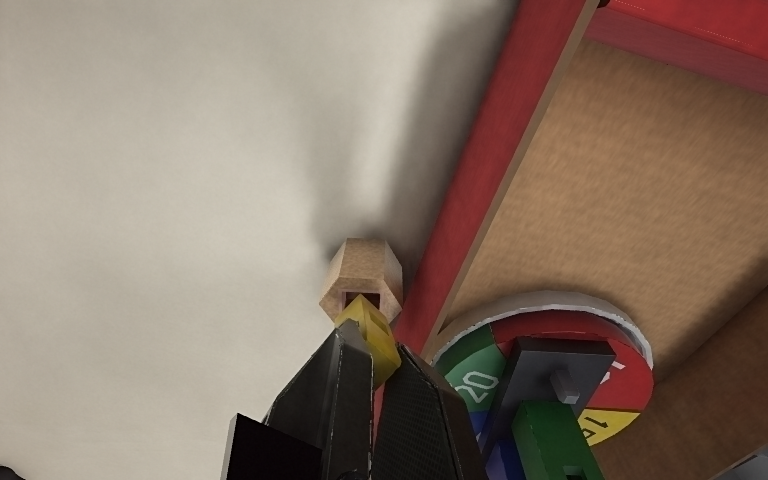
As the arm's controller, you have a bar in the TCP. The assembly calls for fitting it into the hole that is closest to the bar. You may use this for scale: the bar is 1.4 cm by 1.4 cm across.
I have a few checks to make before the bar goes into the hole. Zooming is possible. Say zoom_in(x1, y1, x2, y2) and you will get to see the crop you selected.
zoom_in(300, 270, 420, 390)
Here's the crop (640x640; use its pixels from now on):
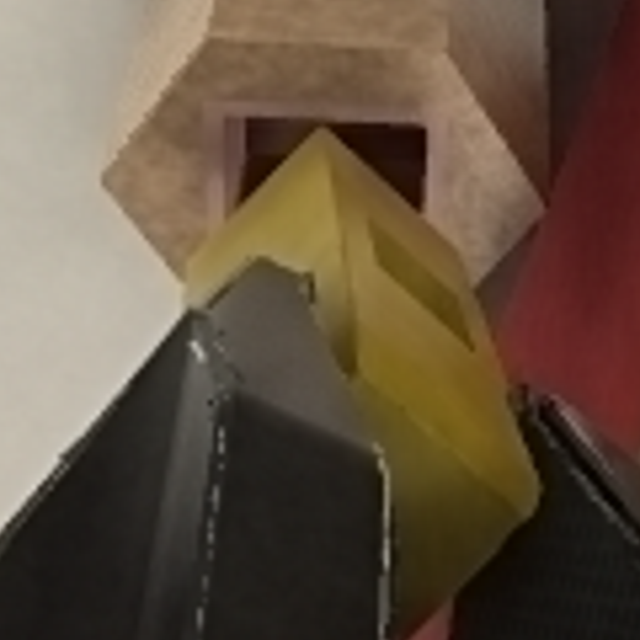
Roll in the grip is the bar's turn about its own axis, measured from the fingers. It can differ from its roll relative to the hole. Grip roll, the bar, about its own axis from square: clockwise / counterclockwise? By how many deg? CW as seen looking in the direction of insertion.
15° clockwise
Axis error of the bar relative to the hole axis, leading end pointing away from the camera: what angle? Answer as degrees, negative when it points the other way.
26
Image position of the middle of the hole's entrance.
(324, 196)
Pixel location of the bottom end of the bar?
(323, 258)
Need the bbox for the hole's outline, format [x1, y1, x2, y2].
[222, 114, 428, 274]
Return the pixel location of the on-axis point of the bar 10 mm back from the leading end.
(331, 311)
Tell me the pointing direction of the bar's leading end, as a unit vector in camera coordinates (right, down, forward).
[-0.12, -0.12, 0.99]
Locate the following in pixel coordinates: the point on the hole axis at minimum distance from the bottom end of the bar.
(317, 255)
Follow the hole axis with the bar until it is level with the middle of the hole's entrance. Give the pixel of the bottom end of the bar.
(330, 199)
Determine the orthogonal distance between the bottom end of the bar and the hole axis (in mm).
0
